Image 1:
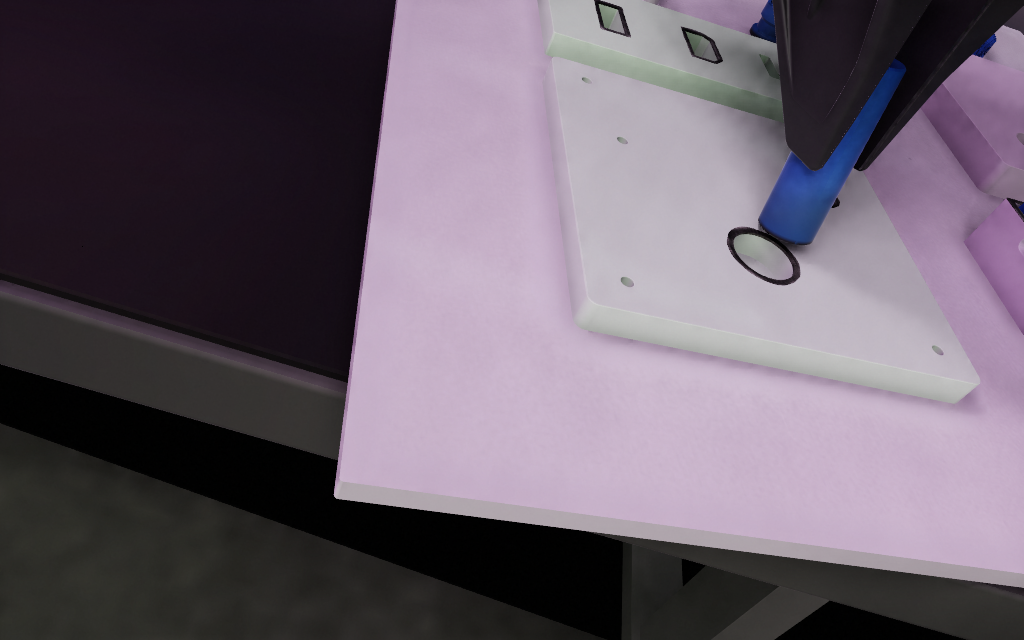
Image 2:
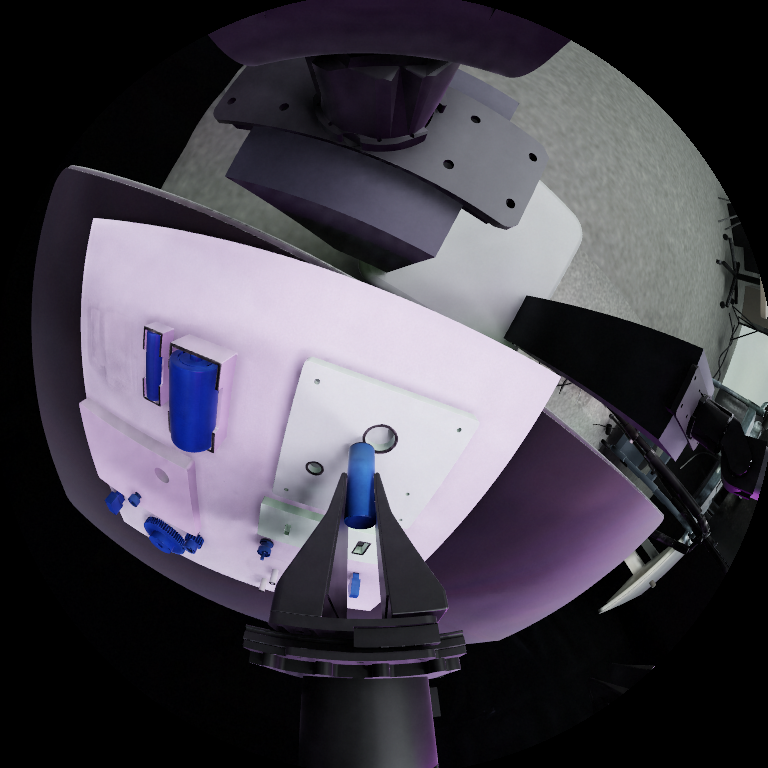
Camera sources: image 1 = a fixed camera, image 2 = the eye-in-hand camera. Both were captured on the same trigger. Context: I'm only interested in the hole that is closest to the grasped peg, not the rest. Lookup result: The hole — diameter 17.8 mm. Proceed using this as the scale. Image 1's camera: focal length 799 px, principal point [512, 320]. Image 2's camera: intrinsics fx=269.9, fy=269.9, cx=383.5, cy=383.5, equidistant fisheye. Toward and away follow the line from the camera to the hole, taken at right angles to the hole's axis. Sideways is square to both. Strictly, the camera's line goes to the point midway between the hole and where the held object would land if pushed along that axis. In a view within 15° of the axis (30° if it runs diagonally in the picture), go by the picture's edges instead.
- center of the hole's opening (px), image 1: [764, 255]
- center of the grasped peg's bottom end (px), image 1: [784, 230]
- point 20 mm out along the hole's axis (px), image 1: [806, 199]
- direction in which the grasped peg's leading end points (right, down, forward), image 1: [-0.24, 0.78, 0.57]
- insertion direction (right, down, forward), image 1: [-0.32, 0.66, 0.68]
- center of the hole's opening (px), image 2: [380, 439]
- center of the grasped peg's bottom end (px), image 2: [361, 450]
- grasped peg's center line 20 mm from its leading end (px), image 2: [361, 476]
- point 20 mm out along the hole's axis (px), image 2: [381, 459]
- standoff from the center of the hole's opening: 2.4 mm
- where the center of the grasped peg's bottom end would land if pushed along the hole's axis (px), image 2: [361, 448]
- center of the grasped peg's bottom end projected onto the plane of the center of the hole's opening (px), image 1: [780, 236]

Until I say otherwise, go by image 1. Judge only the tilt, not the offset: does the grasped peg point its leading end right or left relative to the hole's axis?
right

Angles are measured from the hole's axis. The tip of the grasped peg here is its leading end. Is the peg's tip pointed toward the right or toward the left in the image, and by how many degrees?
Toward the right, 8.9°

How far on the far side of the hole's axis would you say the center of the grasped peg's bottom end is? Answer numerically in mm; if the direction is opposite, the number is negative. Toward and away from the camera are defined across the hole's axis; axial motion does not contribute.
+13.1

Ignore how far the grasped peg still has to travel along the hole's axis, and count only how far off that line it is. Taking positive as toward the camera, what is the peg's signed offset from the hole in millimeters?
-13.1 mm

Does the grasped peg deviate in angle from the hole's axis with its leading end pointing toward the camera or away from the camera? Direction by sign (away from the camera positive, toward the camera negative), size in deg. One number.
-5.5

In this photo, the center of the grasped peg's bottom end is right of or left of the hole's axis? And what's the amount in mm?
right, 0.4 mm

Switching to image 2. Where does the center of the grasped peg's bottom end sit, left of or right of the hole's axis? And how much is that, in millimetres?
left, 11.3 mm

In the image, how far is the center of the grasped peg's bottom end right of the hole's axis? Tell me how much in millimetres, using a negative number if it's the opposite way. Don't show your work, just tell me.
-11.3
